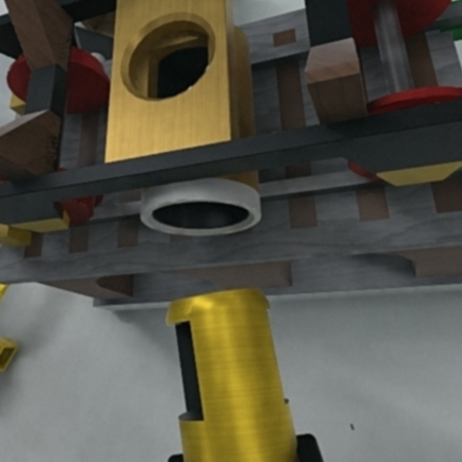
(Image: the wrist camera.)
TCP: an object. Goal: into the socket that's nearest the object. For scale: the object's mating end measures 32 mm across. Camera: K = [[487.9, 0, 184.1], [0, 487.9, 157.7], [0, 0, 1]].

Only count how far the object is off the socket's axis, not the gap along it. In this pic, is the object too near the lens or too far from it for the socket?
Too near

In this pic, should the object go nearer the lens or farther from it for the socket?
Farther

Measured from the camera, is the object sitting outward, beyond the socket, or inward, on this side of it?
Inward

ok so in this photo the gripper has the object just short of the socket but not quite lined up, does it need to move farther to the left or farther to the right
farther to the left

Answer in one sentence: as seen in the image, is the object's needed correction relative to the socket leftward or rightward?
Its needed correction is leftward.

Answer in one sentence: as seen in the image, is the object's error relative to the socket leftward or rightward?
Its error is rightward.

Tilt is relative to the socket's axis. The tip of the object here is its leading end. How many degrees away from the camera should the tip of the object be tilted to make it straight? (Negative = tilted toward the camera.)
4°

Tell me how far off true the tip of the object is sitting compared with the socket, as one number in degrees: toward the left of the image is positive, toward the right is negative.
8°
